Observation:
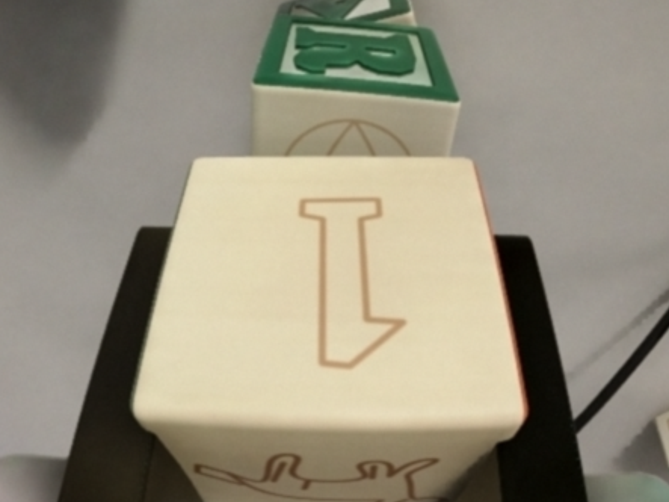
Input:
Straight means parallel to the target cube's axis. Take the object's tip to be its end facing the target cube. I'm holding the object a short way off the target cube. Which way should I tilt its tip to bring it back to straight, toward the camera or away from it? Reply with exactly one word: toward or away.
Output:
away
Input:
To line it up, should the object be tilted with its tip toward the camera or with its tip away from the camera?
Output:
Tilt it 8° with its tip away from the camera.
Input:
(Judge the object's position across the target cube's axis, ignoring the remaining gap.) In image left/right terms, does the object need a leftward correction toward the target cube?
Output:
No
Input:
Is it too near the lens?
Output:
Yes
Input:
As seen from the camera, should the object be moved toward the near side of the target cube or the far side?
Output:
far
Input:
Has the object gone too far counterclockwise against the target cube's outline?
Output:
Yes
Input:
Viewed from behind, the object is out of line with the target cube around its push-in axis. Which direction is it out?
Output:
Counterclockwise
